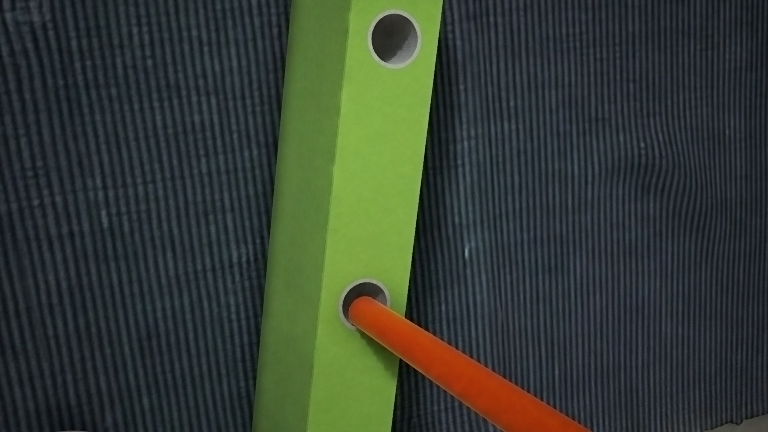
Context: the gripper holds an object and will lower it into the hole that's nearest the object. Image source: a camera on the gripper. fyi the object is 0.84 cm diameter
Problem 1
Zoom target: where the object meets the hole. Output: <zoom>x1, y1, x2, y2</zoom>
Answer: <zoom>320, 250, 420, 350</zoom>
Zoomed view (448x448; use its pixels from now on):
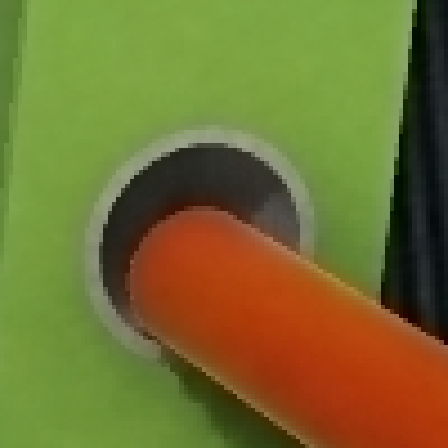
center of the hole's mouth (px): (200, 247)
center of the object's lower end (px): (192, 275)
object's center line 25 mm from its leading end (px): (384, 401)
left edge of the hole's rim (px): (99, 258)
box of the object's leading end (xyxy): [126, 205, 256, 344]
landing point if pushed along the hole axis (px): (185, 269)
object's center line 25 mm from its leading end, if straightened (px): (350, 413)
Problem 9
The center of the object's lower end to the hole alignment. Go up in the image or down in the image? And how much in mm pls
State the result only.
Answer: up, 1 mm
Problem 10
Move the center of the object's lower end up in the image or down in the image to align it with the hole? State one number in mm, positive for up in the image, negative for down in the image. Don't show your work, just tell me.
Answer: 1
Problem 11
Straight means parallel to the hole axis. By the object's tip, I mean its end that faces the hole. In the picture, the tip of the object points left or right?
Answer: left
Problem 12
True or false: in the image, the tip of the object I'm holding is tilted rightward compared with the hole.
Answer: False
